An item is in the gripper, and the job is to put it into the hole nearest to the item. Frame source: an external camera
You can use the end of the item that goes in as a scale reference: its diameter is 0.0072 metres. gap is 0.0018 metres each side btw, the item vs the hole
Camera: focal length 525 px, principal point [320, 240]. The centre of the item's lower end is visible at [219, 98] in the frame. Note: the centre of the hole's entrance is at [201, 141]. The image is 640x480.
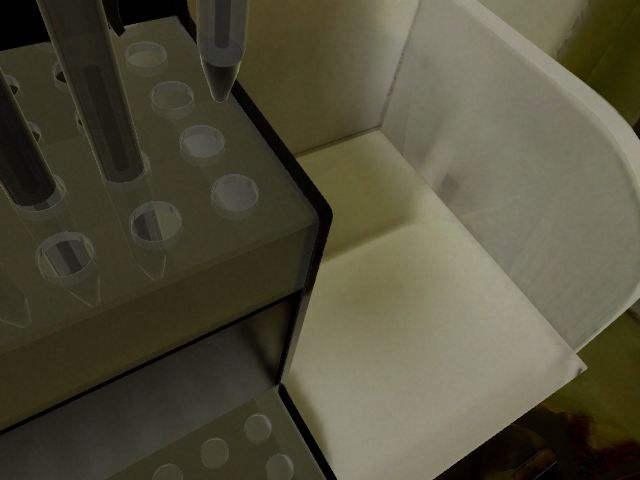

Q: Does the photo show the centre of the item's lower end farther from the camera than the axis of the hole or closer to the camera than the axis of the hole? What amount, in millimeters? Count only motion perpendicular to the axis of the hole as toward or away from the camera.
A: Farther, 0.8 mm
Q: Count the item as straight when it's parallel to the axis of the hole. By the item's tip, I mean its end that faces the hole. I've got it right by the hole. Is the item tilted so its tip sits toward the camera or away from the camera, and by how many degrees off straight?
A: Tip away from the camera, 6.7°
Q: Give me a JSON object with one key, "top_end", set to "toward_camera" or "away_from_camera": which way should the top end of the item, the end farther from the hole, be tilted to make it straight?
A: {"top_end": "away_from_camera"}
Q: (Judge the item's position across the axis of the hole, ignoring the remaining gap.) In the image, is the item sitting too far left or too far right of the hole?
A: Right
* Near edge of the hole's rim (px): [202, 156]
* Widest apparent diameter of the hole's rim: 42 px
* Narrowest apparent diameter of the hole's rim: 29 px
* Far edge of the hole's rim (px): [201, 126]
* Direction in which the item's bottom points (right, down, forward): [-0.19, 0.47, 0.86]
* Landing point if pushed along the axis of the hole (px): [220, 138]
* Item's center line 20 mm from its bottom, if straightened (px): [218, 25]
